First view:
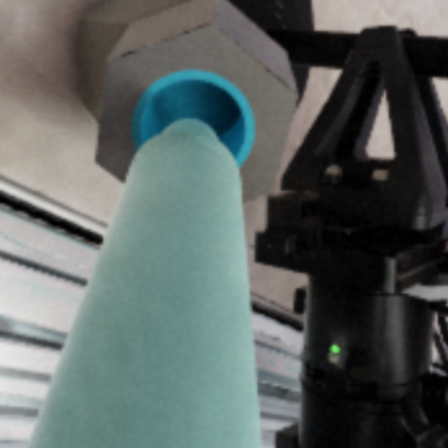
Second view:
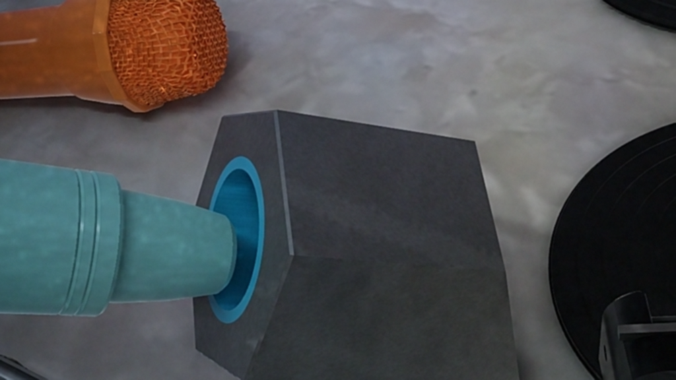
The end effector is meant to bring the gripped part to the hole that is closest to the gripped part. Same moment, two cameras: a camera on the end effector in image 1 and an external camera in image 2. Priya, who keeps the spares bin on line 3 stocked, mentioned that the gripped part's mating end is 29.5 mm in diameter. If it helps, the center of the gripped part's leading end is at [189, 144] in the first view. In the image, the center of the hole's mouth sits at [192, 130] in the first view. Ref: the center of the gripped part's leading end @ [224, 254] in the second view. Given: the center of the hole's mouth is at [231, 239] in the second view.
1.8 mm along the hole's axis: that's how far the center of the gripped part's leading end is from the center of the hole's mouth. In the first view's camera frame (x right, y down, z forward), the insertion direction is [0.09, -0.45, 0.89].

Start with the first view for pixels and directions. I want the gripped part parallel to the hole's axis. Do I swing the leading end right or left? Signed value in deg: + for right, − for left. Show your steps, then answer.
Leading end at [189, 144]
50 mm back along its center line: [178, 222]
If it were straight, that would be at [177, 224]
The difference has a component of 0.9 px right
At about 4.3 px/mm, that's 0.9 / 4.3 = 0.2 mm
Its back end leans asin(0.2 / 50) = 0° that way
Final answer: 0

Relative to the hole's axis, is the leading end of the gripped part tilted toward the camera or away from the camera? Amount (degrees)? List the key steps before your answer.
If it were straight, the gripped part would be seen about 22° from end-on
It's seen about 22° from end-on
Its back end leans 22 - 22 = 0°
Final answer: 0°

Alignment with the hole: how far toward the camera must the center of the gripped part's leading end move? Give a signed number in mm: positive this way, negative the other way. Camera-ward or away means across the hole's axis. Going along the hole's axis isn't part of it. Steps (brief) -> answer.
The first view: leading end at [189, 144], hole at [192, 130]
The second view: leading end at [224, 254], hole at [231, 239]
Let g be the gap along the axis, d the offset away from the first view's camera, and s the offset to the right in the first view
s ≈ -0.4 mm
In the first view it looks 4.2 mm out along the axis: 0.36 g + 0.93 d = 4.2
In the second view it looks 1.2 mm out along the axis: 0.94 g - 0.16 d - 0.31 s = 1.2
Solving: g = 1.8 mm, d = 3.8 mm
Final answer: 3.8
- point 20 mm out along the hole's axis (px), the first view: [188, 156]
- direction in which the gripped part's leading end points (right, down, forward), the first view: [0.08, -0.44, 0.89]
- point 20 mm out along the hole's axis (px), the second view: [142, 231]
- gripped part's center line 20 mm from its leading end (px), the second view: [134, 246]
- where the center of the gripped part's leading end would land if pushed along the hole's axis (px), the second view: [232, 255]
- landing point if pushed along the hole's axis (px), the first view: [189, 141]
